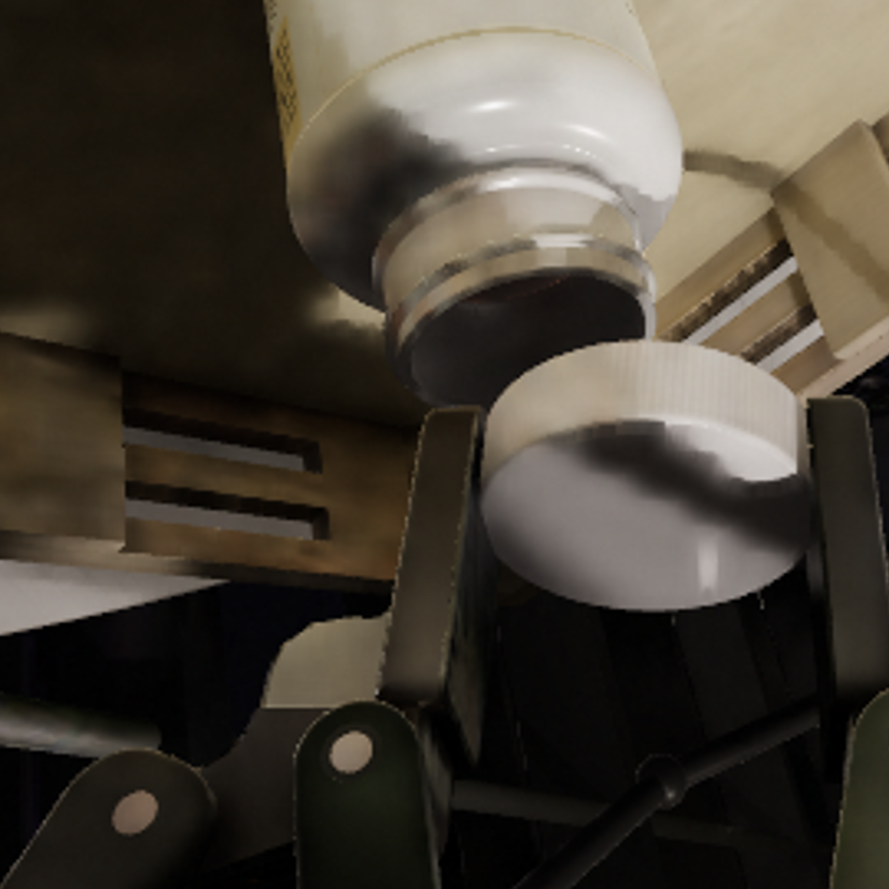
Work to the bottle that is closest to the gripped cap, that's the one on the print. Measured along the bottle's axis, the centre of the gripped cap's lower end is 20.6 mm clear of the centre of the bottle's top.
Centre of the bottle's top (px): (530, 348)
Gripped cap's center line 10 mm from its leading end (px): (648, 518)
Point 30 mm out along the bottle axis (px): (579, 552)
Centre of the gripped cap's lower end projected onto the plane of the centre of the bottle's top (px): (610, 315)
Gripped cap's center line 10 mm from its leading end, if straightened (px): (670, 522)
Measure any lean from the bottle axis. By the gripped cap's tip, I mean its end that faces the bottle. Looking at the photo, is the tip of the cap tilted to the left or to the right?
To the right.
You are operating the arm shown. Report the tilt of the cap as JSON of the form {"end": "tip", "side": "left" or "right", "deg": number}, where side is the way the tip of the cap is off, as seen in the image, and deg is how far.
{"end": "tip", "side": "right", "deg": 14.1}
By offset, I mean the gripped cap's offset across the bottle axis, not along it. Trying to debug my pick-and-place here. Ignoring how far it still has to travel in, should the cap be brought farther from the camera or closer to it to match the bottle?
Farther
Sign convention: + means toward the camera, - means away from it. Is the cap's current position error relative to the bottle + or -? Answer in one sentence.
The error is +.
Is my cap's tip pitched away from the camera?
Yes.
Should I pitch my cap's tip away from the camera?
No.
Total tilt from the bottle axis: 18.1 deg
